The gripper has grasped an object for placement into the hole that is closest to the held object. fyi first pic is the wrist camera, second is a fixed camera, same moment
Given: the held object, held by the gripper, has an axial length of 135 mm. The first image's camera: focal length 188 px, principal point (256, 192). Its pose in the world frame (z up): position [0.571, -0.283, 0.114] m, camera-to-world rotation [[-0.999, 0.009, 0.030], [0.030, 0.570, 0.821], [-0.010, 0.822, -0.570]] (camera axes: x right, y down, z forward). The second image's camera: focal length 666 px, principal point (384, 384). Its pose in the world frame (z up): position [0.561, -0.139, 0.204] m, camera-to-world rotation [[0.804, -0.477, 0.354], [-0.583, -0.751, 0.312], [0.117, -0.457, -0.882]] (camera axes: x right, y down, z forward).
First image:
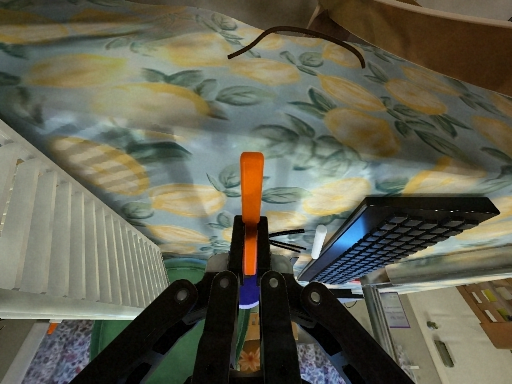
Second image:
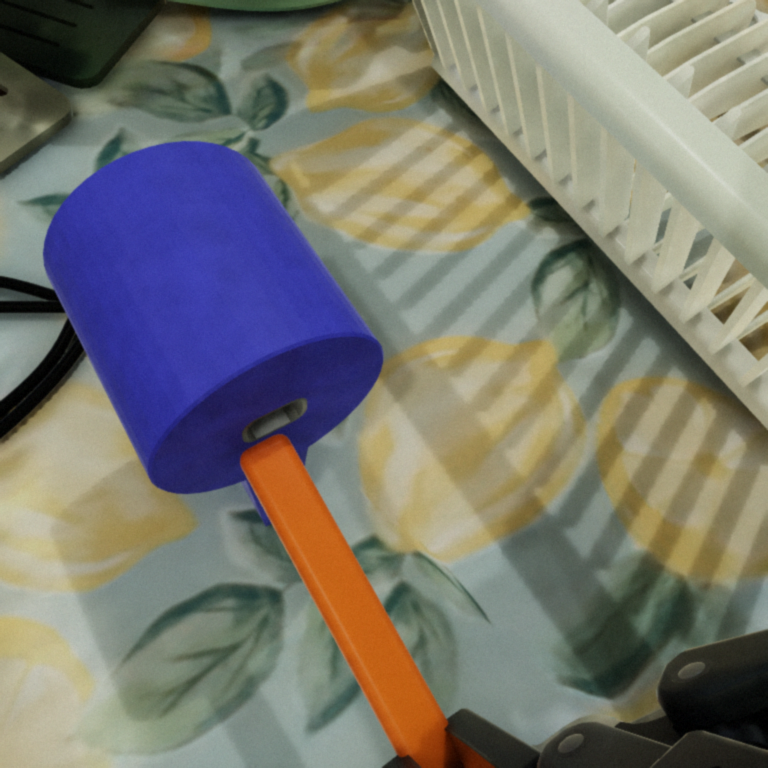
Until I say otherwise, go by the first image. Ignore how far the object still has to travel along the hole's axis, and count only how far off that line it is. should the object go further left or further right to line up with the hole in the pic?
further left
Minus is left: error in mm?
5.2 mm
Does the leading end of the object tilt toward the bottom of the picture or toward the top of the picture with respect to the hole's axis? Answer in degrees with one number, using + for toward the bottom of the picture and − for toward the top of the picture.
+9
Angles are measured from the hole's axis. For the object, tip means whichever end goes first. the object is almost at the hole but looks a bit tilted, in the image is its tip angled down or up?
its tip is angled down.
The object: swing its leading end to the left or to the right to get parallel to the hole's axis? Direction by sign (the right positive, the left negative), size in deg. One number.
0
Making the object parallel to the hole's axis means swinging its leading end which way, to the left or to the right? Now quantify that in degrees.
0°
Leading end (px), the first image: (250, 272)
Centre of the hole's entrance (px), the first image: (244, 272)
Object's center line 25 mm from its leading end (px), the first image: (250, 260)
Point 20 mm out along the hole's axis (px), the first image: (244, 267)
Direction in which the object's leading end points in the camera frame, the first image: [-0.03, 0.70, 0.72]
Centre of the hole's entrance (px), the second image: (275, 420)
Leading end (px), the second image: (260, 443)
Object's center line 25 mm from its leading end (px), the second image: (319, 551)
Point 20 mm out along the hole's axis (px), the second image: (323, 500)
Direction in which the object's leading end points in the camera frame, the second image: [-0.51, -0.84, 0.18]
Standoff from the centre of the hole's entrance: 3.0 mm
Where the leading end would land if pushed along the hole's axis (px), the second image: (253, 431)
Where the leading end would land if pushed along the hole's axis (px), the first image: (250, 272)
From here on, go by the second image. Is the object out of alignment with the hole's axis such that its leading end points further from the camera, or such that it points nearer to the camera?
Nearer
